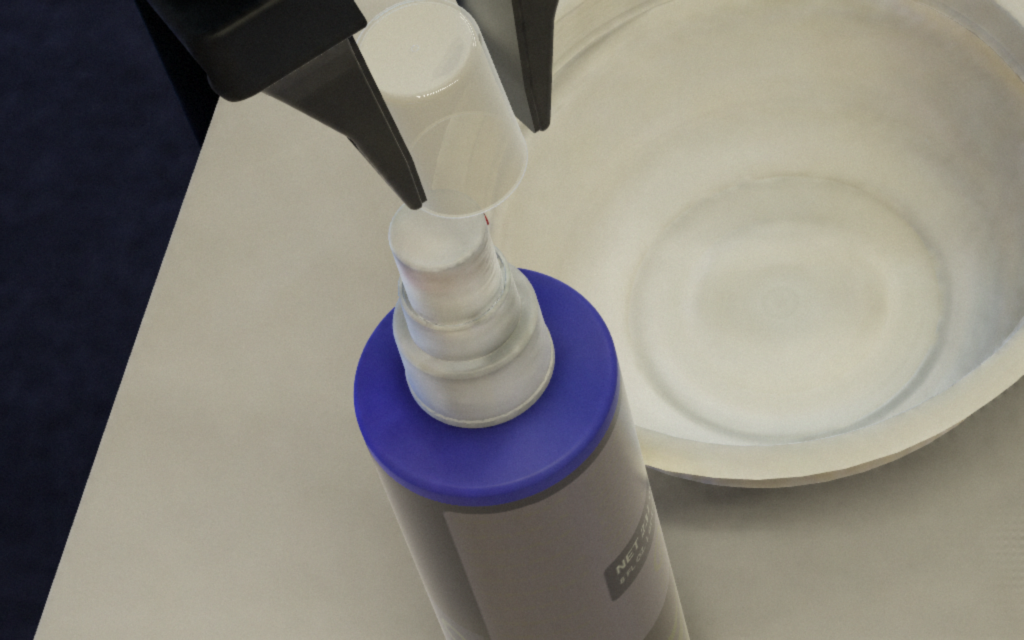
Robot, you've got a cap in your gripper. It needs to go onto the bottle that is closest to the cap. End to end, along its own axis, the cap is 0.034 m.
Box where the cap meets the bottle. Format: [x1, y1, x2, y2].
[330, 0, 680, 350]
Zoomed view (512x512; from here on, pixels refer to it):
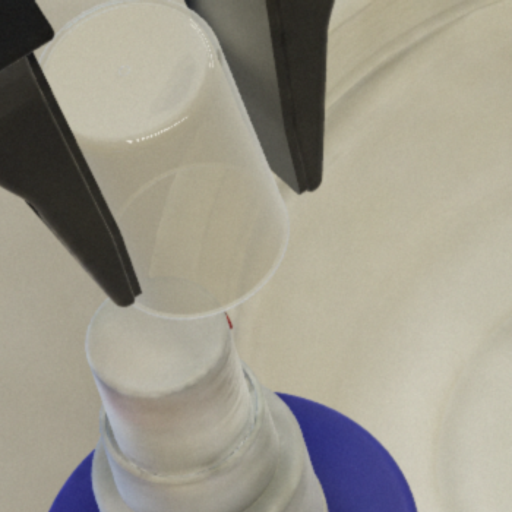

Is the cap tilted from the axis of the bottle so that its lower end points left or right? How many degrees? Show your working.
Lower end at (197,240)
30 mm back along its center line: (132,90)
If it were straight, that would be at (149,85)
The difference has a component of 16.9 px left
At about 8.99 px/mm, that's 16.9 / 8.99 = 1.9 mm
Its upper end leans asin(1.9 / 30) = 4° that way, so its lower end points right
Final answer: right, 4 deg

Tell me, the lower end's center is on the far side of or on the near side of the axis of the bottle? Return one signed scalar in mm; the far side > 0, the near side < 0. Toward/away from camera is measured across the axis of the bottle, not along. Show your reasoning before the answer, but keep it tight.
Lower end at (197,240), bottle at (155,332)
Gap along the axis ≈ 12.6 mm
Pushed straight on, it lands at (215,301)
Its miss has a component of 11.5 px to the far side
Scale that way ≈ 6.79 px/mm
Offset = 11.5 / 6.79 = 1.7 mm
Final answer: 1.7
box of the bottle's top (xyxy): [84, 272, 227, 393]
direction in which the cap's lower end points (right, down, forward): [0.22, 0.51, 0.83]
